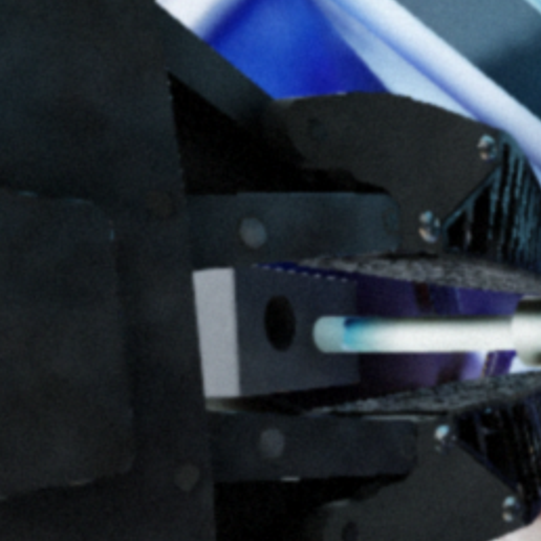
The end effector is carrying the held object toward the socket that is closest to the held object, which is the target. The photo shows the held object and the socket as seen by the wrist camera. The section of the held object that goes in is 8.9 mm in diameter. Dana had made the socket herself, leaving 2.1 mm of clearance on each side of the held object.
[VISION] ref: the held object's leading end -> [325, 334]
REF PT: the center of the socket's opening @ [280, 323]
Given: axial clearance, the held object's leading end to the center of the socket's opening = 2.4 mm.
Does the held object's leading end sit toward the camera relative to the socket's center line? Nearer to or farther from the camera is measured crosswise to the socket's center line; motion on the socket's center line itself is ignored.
No
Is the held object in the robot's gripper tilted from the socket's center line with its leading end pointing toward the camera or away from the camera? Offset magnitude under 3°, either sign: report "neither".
Away
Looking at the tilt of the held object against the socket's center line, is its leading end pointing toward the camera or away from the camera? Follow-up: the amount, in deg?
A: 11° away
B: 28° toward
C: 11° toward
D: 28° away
A
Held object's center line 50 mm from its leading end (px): [519, 332]
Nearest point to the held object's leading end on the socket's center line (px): [291, 323]
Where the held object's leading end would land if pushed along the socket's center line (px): [315, 334]
